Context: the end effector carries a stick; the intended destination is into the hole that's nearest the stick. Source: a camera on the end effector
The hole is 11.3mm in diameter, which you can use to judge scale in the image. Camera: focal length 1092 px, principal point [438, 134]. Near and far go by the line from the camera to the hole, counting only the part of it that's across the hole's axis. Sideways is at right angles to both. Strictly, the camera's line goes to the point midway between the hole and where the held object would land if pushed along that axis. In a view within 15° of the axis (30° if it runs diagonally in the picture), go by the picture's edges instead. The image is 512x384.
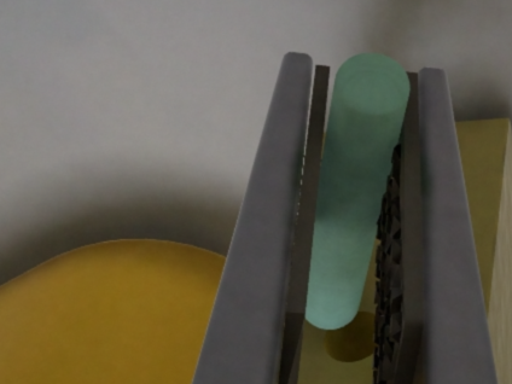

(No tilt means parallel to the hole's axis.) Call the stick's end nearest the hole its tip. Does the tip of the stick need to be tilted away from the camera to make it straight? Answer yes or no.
no
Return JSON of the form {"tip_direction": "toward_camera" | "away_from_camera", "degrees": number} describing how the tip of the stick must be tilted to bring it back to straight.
{"tip_direction": "toward_camera", "degrees": 26}
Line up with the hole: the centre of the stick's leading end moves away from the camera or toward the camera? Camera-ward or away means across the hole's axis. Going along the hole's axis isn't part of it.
toward
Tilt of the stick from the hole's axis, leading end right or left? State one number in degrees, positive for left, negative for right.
+12
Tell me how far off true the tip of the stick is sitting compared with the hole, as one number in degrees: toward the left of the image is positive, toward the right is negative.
12°
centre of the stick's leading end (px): [329, 301]
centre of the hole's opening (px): [354, 336]
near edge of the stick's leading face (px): [337, 329]
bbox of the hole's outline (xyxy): [323, 311, 385, 362]
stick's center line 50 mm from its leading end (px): [355, 171]
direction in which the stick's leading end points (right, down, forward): [-0.16, 0.49, 0.86]
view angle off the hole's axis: 42°
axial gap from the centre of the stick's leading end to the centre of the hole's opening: 5.8 mm
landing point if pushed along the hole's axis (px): [337, 322]
